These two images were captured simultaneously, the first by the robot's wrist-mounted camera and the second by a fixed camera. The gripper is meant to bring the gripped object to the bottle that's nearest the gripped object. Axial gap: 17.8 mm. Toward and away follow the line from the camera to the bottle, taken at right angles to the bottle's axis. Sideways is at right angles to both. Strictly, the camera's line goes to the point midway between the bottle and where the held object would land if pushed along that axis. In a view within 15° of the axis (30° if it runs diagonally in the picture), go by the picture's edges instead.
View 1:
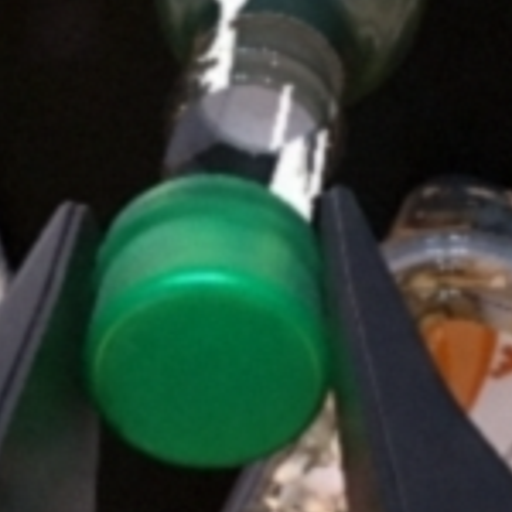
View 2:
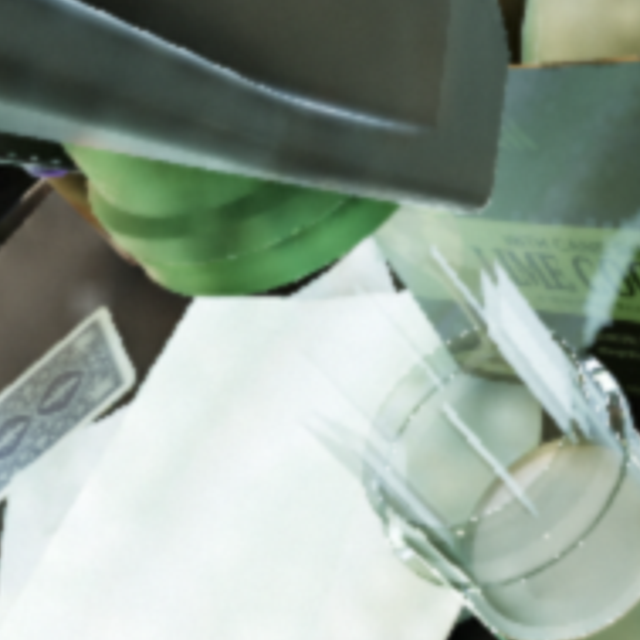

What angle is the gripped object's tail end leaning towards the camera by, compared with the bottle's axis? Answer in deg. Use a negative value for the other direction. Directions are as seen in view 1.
+7
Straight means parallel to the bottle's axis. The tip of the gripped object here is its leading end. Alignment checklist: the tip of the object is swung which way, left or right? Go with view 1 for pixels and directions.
left
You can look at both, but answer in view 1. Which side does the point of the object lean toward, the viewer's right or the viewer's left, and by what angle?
The viewer's left, 6°
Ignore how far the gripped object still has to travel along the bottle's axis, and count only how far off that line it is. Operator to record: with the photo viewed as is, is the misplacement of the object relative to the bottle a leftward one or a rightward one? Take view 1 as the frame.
Leftward
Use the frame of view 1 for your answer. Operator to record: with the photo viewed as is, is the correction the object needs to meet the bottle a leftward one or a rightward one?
Rightward
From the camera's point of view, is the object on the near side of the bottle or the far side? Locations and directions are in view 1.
The near side.
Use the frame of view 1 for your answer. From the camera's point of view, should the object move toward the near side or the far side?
Toward the far side.
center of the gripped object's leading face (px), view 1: (211, 273)
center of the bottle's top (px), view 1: (235, 204)
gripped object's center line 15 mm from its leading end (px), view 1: (207, 353)
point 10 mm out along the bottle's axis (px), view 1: (223, 250)
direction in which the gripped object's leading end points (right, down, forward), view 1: [0.07, -0.56, 0.83]
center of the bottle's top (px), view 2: (395, 340)
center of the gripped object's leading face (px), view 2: (285, 175)
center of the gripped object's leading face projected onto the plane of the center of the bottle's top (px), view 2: (406, 318)
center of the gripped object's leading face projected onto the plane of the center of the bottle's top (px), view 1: (233, 188)
